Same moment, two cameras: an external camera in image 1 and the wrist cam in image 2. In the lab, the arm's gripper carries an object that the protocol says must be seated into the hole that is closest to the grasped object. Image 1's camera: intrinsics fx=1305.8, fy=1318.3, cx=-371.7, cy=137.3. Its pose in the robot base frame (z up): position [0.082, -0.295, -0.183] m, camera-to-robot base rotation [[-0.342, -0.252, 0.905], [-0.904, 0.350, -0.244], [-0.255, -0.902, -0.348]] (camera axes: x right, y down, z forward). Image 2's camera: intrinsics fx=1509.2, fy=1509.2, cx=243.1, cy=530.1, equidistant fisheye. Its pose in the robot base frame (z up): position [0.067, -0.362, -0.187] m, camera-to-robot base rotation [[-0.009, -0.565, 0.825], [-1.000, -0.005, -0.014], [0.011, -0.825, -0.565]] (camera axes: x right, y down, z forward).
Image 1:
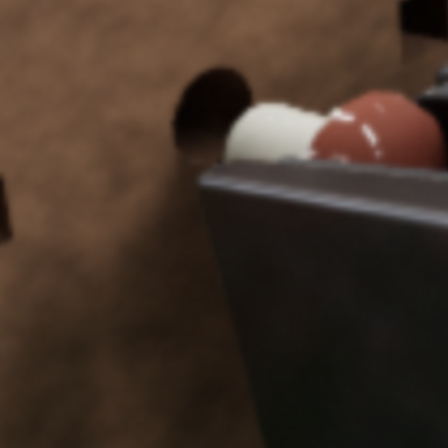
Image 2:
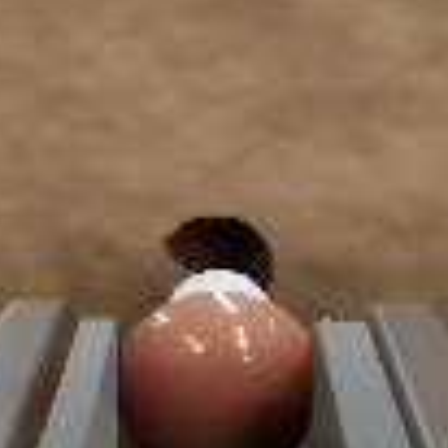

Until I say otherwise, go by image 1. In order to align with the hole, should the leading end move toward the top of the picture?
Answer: yes

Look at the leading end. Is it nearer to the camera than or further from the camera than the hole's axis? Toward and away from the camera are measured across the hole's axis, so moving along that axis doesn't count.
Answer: further

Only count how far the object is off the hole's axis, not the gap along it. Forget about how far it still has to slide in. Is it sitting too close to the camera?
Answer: No

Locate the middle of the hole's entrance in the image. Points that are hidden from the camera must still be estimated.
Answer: [212, 116]

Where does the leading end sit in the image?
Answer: [260, 146]

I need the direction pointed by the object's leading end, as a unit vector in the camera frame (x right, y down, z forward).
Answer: [-0.35, -0.25, 0.90]

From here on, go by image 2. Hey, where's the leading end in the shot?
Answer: [219, 318]

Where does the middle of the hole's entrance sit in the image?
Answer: [214, 268]

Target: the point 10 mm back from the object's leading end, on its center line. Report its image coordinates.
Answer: [218, 394]

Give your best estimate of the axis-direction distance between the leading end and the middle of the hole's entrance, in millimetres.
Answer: 4

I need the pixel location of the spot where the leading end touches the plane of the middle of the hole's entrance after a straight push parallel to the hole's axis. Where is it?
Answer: [219, 289]

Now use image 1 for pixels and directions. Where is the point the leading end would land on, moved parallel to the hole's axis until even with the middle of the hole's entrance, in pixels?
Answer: [217, 132]

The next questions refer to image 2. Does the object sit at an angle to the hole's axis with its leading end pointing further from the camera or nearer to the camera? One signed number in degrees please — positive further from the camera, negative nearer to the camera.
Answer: 0

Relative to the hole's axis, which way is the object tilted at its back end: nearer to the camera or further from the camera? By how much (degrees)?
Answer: 0°
